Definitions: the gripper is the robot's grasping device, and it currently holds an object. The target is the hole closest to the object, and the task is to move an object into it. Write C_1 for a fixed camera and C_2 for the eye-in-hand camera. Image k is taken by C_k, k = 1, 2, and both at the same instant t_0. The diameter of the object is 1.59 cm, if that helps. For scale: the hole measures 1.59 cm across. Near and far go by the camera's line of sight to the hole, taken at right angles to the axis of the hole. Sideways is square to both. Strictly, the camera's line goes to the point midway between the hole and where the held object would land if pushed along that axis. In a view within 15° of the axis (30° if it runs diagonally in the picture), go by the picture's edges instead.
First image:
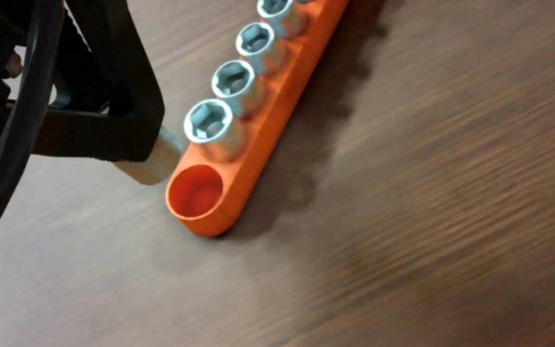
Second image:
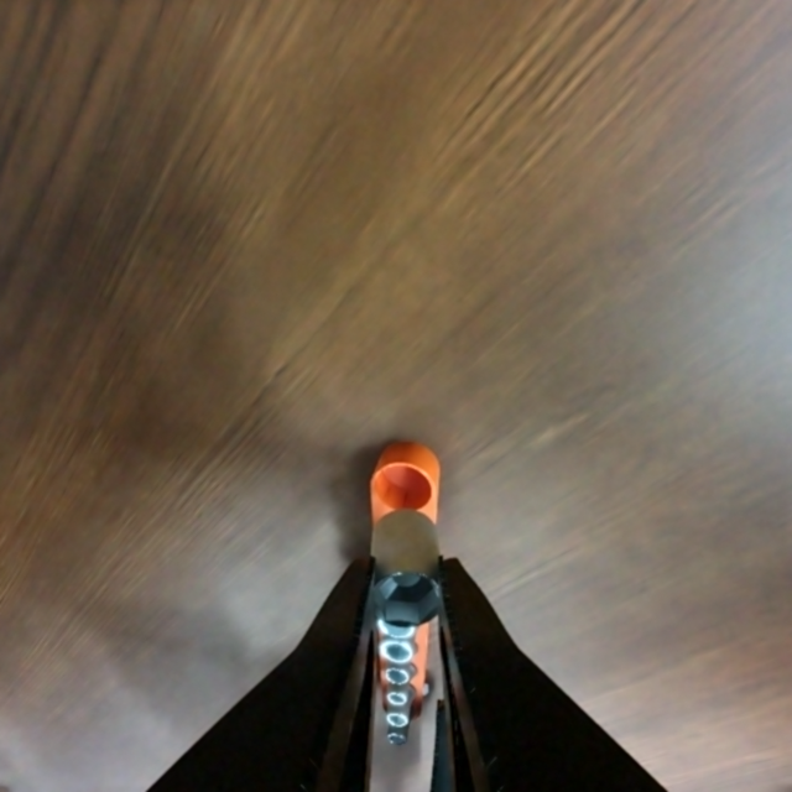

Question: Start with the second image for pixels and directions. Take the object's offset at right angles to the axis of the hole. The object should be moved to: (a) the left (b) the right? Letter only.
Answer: a
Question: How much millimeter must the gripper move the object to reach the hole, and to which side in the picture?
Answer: 3.3 mm to the left
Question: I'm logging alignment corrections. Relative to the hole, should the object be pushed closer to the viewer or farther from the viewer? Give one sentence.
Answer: It should be pushed farther from the viewer.
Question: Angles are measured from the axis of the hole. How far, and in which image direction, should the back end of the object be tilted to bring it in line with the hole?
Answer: 9° to the left
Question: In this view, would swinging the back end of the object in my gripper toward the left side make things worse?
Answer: No
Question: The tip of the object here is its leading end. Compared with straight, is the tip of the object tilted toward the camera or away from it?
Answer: The tip is tilted 7° away from the camera.
